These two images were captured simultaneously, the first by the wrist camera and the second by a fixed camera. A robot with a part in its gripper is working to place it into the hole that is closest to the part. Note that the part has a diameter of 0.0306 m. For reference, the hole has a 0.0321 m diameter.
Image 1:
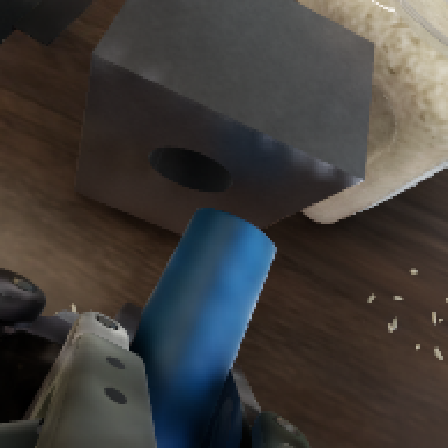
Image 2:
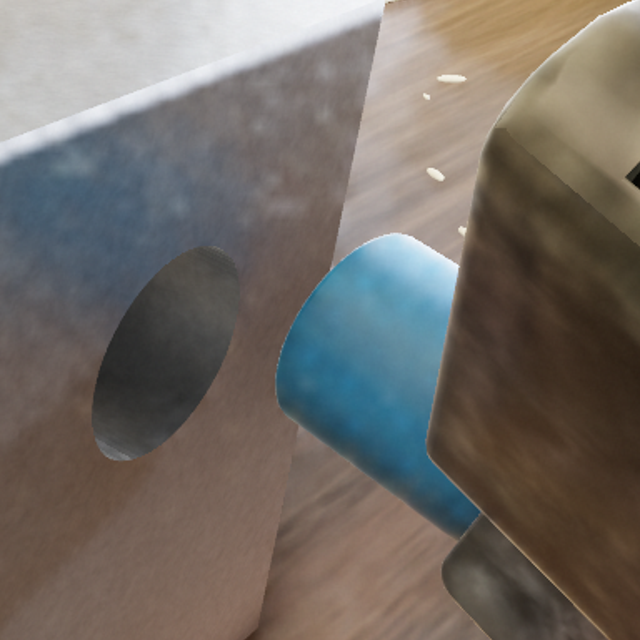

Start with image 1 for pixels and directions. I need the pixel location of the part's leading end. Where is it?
(234,230)

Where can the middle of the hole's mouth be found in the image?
(190,171)

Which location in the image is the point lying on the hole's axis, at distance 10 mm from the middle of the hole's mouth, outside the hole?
(181,195)

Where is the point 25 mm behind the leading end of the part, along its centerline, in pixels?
(202,302)

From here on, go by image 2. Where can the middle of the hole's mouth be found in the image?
(169,355)

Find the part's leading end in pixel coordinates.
(348,326)

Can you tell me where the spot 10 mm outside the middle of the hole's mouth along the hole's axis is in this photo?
(228,386)

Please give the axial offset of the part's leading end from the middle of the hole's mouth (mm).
15.1

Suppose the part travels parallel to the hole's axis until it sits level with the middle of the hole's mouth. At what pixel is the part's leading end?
(261,285)

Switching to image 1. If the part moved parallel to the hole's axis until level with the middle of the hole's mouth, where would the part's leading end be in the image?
(245,191)

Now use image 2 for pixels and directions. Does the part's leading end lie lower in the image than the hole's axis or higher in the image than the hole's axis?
higher

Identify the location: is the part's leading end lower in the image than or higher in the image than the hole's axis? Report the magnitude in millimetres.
14.6 mm higher

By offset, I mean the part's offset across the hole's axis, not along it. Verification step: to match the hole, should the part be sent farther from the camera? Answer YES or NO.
NO

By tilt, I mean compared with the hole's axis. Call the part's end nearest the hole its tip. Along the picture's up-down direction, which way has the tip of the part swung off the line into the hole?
Upward

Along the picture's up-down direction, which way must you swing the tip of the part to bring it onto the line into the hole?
Downward

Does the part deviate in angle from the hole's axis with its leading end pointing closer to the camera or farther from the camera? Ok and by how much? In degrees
5.4° farther

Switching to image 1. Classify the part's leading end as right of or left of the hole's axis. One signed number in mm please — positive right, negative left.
21.5

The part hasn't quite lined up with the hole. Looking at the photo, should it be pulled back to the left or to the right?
It should be pulled back to the left.
